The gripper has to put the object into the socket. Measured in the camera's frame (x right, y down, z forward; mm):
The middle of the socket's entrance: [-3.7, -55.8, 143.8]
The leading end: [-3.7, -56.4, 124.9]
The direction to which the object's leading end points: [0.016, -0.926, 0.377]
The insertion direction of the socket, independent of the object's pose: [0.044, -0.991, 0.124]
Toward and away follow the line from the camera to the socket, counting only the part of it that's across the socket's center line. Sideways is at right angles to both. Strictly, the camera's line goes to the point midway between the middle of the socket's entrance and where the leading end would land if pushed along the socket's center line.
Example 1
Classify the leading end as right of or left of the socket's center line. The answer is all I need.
left
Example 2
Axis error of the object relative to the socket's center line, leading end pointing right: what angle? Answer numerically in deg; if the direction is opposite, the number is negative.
-1
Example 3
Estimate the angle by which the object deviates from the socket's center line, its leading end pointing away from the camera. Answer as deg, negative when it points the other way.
15
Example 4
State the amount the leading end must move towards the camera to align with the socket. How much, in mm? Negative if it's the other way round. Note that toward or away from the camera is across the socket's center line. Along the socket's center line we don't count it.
-19
